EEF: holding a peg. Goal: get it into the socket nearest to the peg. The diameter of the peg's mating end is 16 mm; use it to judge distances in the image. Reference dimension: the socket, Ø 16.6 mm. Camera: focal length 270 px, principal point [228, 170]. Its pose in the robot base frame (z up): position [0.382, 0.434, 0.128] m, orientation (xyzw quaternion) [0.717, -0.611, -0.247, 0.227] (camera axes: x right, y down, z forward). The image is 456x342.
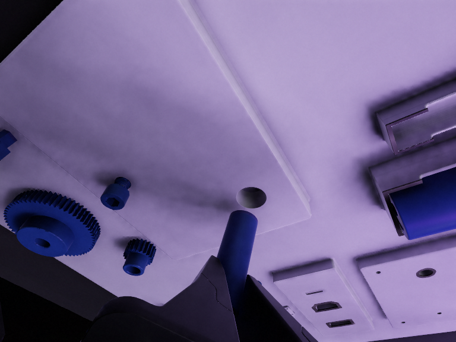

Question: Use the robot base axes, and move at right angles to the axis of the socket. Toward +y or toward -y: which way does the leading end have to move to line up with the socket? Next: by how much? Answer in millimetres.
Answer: -y, 2.8 mm
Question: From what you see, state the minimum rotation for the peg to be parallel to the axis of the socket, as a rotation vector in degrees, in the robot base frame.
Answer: [10, 4, 0]
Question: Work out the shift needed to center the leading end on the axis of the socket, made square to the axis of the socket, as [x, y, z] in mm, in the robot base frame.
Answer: [6.8, -2.8, 0.0]
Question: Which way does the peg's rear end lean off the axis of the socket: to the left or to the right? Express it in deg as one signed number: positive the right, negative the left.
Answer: -10
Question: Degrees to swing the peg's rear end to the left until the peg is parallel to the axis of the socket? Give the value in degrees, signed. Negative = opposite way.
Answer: -10
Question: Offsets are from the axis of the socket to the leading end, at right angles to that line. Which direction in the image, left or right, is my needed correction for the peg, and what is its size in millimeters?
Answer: Right, 3.8 mm
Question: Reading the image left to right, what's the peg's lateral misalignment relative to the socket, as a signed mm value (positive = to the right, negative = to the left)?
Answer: -3.8 mm
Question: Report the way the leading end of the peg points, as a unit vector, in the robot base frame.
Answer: [0.06, -0.17, -0.98]
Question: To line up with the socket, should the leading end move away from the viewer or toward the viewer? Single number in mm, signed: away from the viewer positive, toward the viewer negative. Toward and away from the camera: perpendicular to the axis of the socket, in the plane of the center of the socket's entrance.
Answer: -6.3
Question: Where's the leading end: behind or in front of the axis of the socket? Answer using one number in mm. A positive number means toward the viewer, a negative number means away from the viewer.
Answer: -6.3
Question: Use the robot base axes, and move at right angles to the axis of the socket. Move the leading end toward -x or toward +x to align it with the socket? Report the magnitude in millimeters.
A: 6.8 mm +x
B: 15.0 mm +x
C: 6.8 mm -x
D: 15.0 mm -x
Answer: A
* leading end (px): [243, 219]
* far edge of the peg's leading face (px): [243, 228]
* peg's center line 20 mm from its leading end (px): [235, 250]
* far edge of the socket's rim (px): [250, 208]
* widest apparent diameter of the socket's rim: 30 px
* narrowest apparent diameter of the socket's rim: 21 px
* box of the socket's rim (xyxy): [236, 187, 266, 208]
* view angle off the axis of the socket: 45 degrees
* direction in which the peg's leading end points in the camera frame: [0.25, -0.64, 0.73]
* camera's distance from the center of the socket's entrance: 15.4 cm
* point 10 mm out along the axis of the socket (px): [251, 211]
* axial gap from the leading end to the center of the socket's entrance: 10.2 mm
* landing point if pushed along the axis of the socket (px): [244, 205]
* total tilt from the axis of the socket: 10 degrees
